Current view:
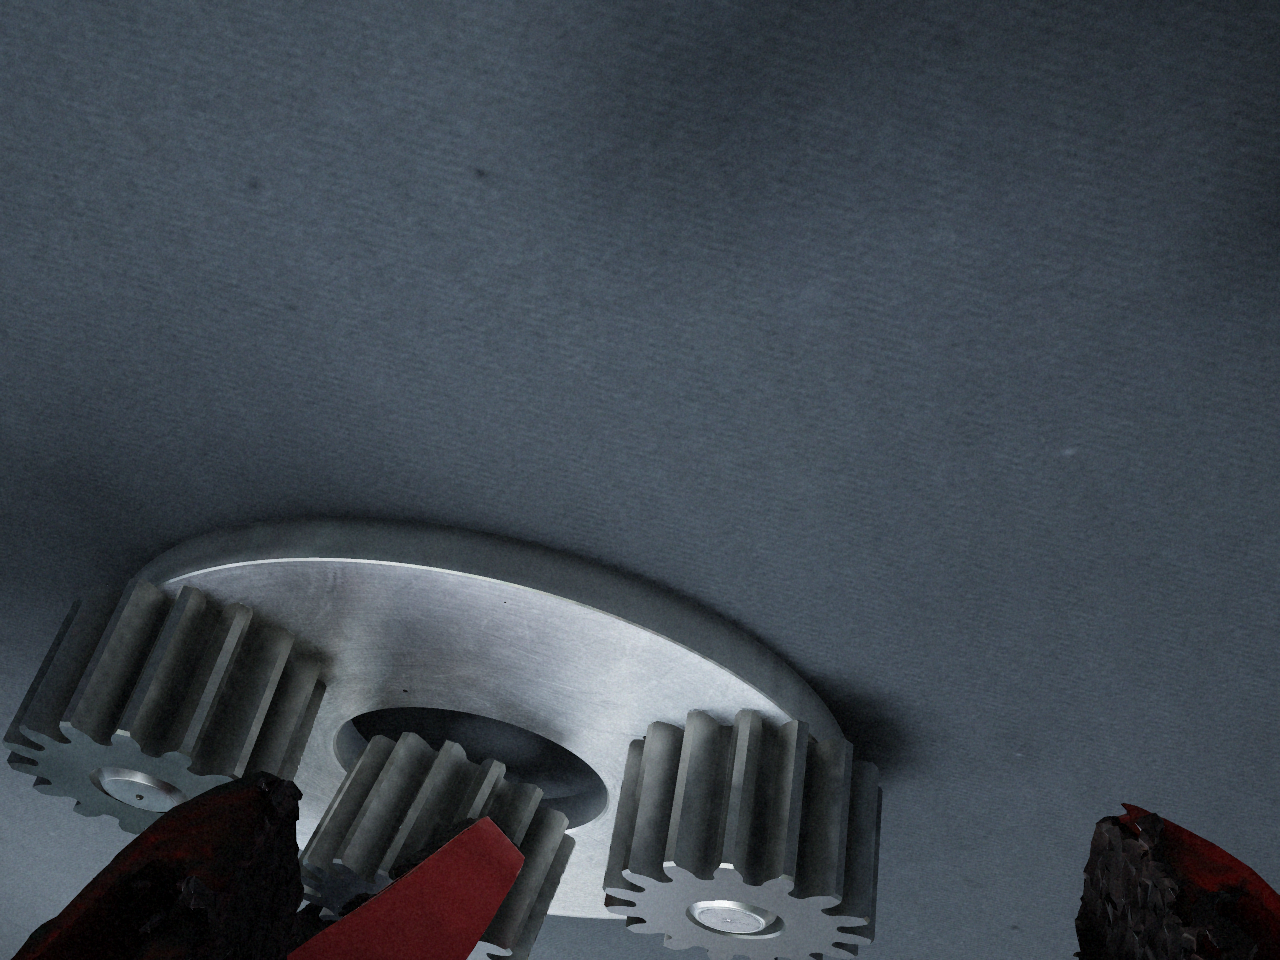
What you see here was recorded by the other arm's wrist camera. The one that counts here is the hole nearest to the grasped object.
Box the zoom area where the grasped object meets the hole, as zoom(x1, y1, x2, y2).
zoom(130, 400, 690, 960)
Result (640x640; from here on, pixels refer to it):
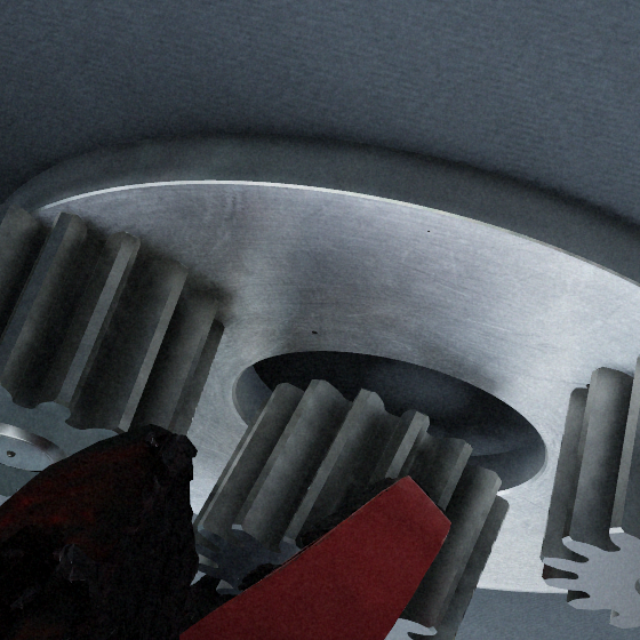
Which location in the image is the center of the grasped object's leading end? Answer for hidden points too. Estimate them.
(385, 457)
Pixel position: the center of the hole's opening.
(389, 430)
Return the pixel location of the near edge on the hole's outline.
(407, 363)
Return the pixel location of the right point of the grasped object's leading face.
(508, 512)
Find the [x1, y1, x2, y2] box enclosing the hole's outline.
[235, 352, 545, 498]
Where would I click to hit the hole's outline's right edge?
(543, 468)
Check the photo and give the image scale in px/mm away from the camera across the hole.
2.5
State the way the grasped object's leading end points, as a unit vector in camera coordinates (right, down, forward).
[0.34, -0.71, 0.62]
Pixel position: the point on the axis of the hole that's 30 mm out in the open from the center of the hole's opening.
(340, 616)
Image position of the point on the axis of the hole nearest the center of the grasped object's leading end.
(382, 457)
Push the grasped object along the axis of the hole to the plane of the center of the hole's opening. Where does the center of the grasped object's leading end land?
(392, 430)
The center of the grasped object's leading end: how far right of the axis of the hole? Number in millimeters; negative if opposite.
0.5
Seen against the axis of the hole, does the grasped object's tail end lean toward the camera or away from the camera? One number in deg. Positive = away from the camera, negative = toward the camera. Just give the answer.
-1
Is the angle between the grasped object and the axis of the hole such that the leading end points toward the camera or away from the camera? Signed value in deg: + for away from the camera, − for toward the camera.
1
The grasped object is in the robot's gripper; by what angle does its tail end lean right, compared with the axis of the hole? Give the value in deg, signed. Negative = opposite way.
-11
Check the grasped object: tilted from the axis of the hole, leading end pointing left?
no
